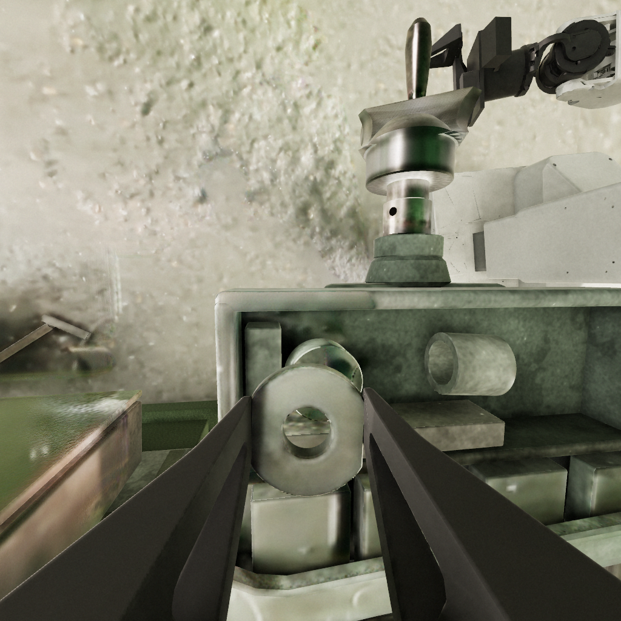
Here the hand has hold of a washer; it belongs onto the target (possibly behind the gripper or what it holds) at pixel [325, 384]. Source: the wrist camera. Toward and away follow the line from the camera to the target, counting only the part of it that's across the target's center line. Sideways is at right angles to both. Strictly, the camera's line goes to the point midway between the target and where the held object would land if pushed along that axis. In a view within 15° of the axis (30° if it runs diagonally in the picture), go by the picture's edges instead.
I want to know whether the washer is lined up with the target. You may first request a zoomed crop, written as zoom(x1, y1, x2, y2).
zoom(190, 280, 400, 490)
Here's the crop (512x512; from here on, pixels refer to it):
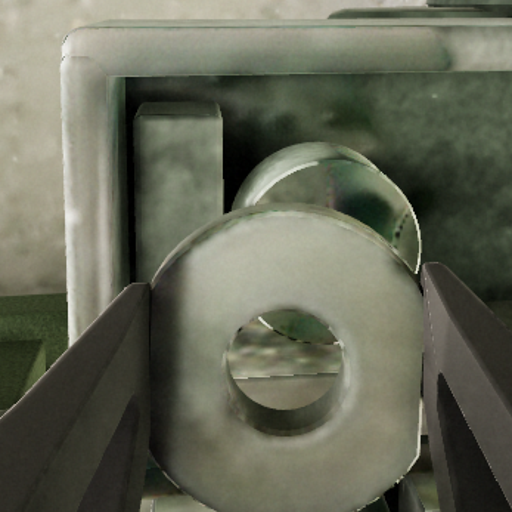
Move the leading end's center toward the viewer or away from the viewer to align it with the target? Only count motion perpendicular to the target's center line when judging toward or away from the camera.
away
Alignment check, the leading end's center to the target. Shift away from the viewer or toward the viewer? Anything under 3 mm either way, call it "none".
away
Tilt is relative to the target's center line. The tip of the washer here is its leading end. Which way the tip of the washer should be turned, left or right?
It should be turned to the left.
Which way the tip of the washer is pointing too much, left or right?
It points too much to the right.
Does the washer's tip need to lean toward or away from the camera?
It needs to lean toward the camera.
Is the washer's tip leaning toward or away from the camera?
It's leaning away from the camera.
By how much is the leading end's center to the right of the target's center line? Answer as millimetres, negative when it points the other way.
-13.8
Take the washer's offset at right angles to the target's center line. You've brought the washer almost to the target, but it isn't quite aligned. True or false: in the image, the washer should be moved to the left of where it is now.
False
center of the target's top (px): (329, 254)
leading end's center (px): (284, 351)
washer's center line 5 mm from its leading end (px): (284, 366)
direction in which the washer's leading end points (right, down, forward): [-0.01, -0.05, 1.00]
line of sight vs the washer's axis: 23°
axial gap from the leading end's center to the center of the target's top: 41.7 mm
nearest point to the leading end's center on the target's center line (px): (380, 347)
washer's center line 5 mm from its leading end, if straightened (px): (289, 368)
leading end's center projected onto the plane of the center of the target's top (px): (259, 256)
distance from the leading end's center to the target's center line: 14.9 mm
